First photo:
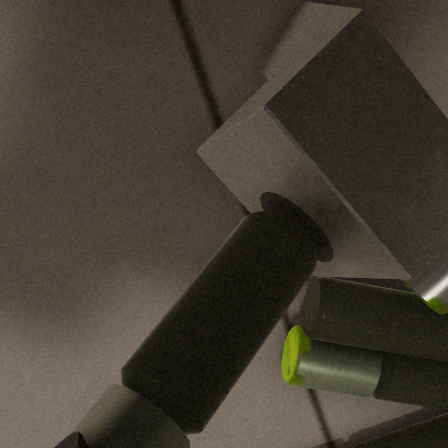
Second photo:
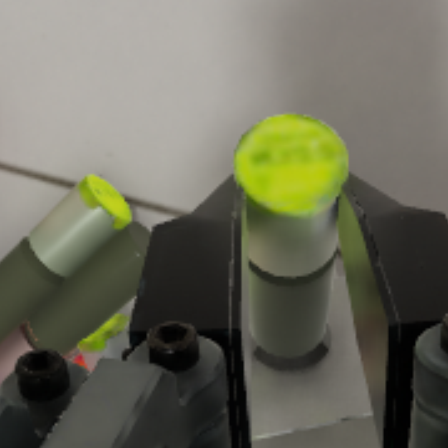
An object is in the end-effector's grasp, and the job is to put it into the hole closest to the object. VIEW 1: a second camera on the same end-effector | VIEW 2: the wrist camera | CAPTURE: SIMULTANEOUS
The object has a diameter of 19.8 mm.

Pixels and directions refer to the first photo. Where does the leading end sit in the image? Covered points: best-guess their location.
(281, 240)
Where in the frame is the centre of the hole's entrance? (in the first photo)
(295, 227)
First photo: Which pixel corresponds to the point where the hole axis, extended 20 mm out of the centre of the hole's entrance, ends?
(236, 290)
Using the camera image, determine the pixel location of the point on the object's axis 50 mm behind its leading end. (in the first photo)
(151, 413)
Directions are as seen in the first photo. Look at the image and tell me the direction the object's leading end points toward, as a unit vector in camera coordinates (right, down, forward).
[0.56, -0.70, 0.44]
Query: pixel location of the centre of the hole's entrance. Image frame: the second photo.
(290, 337)
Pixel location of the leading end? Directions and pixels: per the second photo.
(288, 323)
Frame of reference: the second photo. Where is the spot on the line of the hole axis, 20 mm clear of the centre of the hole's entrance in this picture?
(287, 288)
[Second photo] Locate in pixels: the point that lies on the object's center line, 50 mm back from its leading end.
(289, 234)
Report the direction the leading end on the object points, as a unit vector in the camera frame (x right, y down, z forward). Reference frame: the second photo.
[0.01, 0.59, 0.81]
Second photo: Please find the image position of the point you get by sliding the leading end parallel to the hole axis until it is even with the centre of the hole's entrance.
(288, 332)
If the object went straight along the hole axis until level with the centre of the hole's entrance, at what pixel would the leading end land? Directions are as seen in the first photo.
(293, 228)
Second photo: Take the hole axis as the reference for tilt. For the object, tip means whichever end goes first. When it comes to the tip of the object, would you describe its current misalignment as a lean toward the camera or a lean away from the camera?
Away
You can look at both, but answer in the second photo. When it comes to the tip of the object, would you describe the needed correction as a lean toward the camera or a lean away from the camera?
Toward
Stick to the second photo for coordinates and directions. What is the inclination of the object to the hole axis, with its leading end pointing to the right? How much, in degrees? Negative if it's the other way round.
-1
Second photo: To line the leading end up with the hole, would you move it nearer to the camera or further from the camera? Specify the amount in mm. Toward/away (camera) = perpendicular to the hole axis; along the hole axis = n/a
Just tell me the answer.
Nearer, 1.6 mm
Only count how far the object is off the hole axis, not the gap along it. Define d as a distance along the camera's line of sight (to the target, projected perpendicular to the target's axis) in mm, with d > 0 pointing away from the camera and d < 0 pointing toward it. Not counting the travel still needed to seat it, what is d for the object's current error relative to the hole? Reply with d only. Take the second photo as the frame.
1.6
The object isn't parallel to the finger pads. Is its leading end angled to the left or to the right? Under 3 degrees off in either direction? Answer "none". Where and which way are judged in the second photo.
none
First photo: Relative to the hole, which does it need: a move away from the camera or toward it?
toward
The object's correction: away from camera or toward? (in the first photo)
Toward the camera.
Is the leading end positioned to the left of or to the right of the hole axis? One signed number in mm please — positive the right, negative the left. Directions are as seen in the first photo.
-0.4
